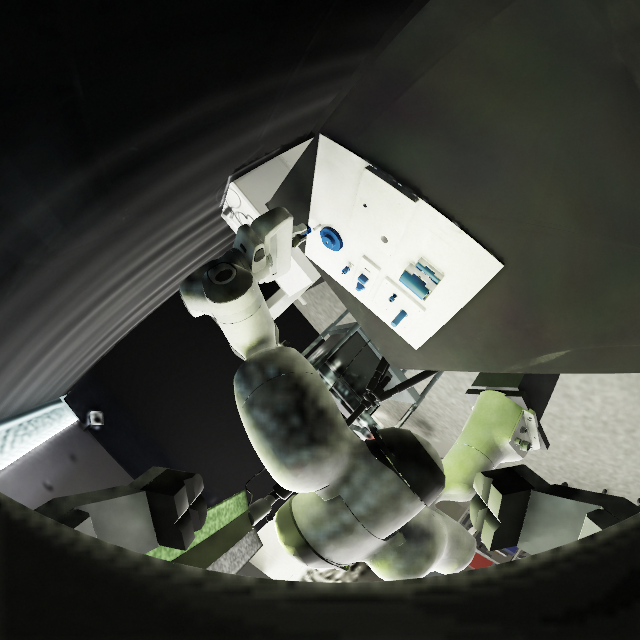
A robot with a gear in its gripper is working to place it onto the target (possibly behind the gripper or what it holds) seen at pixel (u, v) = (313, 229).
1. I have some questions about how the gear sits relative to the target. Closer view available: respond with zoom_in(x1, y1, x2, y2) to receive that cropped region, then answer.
zoom_in(260, 170, 360, 270)
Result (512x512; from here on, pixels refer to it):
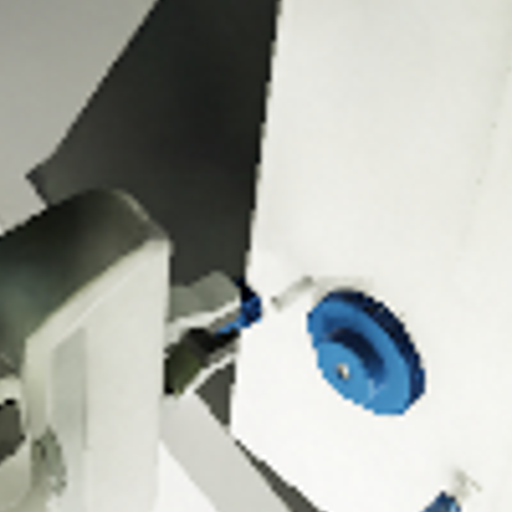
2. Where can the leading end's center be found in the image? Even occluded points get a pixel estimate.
(250, 298)
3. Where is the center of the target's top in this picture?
(275, 306)
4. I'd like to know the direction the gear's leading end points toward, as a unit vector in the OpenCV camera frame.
[0.78, -0.53, 0.33]
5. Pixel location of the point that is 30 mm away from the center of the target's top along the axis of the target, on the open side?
(227, 342)
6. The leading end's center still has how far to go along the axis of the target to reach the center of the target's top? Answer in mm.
Unclear from this far: probably 0 to 45 mm. A closer look would help.
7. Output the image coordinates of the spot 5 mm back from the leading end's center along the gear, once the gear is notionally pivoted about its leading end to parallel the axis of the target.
(242, 304)
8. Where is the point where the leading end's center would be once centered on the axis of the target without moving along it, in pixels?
(261, 316)
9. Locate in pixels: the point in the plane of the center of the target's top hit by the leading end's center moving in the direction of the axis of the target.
(264, 288)
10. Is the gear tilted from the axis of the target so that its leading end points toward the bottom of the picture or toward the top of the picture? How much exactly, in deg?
Can't tell exactly from this view: somewhere between 2 degrees up and 27 degrees down. I'd look again from closer, or from another side.
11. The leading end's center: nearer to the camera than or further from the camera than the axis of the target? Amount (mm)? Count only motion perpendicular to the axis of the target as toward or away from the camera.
Can't tell exactly from this view: probably between 12.0 mm nearer and 7.0 mm further. A closer look or another angle would help.
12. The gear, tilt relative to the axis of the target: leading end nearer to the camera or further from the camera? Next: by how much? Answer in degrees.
Can't tell exactly from this view: probably between 8 degrees nearer and 20 degrees further. I'd look again from closer, or from another side.
